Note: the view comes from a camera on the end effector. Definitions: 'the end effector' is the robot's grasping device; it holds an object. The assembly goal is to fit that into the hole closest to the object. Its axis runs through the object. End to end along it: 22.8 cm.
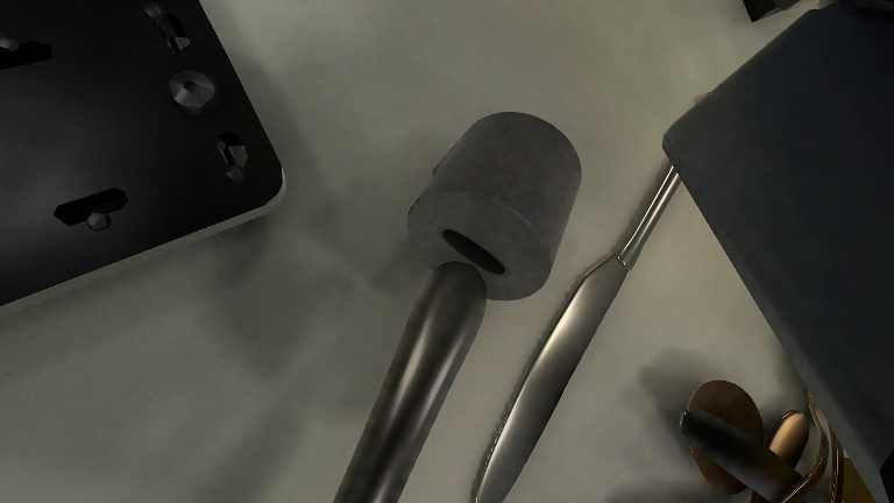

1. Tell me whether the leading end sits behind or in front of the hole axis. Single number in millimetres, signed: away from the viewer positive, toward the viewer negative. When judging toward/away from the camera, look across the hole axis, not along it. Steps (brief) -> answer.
Leading end at (468, 267), hole at (473, 252)
Gap along the axis ≈ 3.1 mm
Pushed straight in, it lands at (472, 259)
Its miss has a component of 6.2 px away from the viewer
Scale that way ≈ 2.34 px/mm
Offset = 6.2 / 2.34 = 2.6 mm
Final answer: 2.6
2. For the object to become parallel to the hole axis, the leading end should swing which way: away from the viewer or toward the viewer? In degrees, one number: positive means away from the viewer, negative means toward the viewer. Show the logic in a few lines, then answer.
Leading end at (468, 267)
30 mm back along its center line: (423, 374)
If it were straight, that would be at (415, 369)
The difference has a component of 0.2 px away from the viewer
At about 1.61 px/mm, that's 0.2 / 1.61 = 0.1 mm
Its tail end leans asin(0.1 / 30) = 0° that way
Final answer: 0
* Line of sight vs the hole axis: 52°
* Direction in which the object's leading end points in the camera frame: [0.35, -0.73, 0.59]
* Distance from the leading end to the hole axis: 2.7 mm
